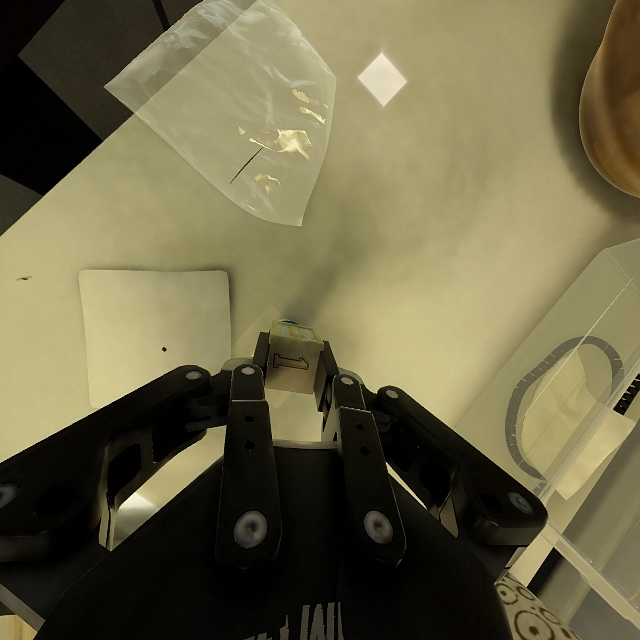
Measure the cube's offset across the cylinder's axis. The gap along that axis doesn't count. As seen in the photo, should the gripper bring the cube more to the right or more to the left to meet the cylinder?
It should bring it more to the left.
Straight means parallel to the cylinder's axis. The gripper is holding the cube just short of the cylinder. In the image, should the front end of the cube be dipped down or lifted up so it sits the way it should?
down
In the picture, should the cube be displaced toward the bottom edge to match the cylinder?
No
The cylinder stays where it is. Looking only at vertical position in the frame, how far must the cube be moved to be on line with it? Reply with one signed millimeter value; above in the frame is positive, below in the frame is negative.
+1.9 mm
